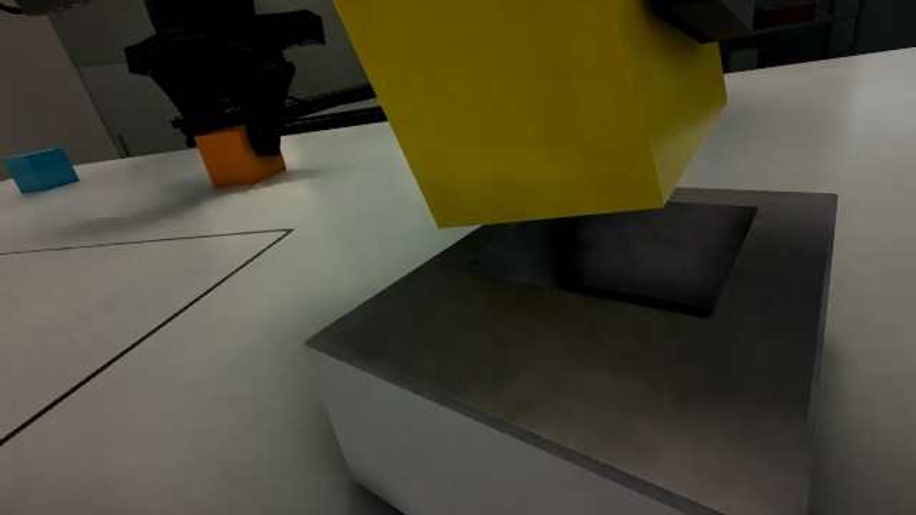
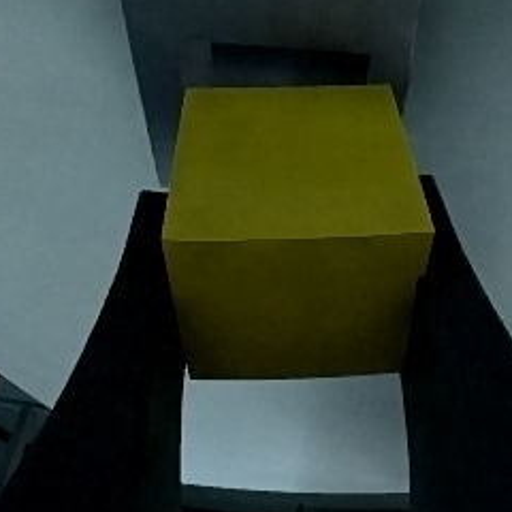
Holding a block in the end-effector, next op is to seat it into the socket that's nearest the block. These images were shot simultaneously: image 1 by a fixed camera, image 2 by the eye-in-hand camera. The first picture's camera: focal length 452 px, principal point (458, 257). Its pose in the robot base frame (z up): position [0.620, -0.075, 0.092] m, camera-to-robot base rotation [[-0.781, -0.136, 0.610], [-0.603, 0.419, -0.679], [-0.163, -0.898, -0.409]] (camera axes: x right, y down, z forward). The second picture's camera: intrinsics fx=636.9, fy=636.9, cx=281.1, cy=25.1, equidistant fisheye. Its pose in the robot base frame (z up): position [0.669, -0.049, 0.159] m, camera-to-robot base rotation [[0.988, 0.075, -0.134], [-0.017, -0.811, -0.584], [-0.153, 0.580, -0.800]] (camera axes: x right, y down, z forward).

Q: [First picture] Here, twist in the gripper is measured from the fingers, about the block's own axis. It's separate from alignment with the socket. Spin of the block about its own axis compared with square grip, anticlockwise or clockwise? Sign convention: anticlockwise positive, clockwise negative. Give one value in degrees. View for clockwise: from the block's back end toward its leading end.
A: 1
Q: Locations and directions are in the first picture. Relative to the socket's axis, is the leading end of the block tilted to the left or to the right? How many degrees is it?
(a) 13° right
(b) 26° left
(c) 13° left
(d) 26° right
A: a
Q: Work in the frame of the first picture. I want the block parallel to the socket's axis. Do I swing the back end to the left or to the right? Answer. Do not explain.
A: right
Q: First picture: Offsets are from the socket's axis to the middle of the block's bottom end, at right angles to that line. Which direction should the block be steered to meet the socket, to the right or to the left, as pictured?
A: It should be steered to the right.
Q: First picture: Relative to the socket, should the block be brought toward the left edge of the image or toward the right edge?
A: It should be brought toward the right edge.
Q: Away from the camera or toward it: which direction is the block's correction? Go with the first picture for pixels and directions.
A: Toward the camera.
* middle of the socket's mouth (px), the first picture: (610, 237)
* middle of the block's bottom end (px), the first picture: (580, 166)
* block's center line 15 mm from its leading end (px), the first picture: (555, 84)
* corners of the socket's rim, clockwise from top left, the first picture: (456, 269), (559, 195), (759, 206), (709, 318)
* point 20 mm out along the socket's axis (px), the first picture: (607, 127)
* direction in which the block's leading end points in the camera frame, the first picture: [0.39, 0.84, 0.38]
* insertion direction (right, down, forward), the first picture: [0.16, 0.90, 0.41]
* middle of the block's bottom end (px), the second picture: (288, 165)
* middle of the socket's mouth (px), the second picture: (273, 118)
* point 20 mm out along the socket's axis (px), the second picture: (257, 185)
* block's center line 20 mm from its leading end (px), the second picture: (292, 234)
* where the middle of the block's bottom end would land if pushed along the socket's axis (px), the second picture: (296, 122)
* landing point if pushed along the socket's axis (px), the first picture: (584, 233)
